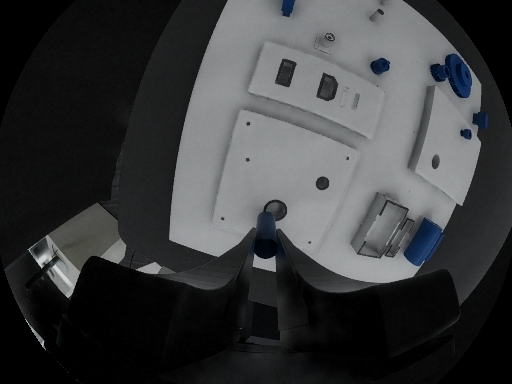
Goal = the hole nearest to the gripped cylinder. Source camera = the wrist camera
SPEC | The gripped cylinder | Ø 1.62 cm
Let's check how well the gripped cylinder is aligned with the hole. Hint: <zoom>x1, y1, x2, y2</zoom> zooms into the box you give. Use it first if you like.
<zoom>210, 170, 310, 270</zoom>
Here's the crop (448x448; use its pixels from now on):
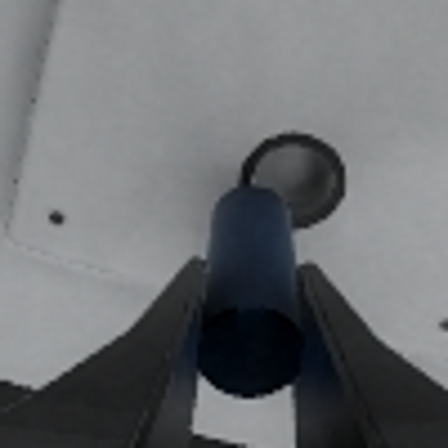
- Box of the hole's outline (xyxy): [251, 144, 334, 220]
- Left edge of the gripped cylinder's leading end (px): [211, 223]
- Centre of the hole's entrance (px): [293, 183]

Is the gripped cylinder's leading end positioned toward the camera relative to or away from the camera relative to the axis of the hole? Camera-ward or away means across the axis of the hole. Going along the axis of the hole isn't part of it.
Away

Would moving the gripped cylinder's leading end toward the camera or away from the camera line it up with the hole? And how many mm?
Toward, 5.3 mm
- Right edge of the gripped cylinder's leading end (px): [291, 220]
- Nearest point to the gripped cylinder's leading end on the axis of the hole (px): [294, 196]
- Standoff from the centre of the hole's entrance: 5.8 mm
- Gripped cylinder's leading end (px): [251, 221]
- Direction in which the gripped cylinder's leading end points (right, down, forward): [0.06, -0.24, 0.97]
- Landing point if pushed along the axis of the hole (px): [251, 208]
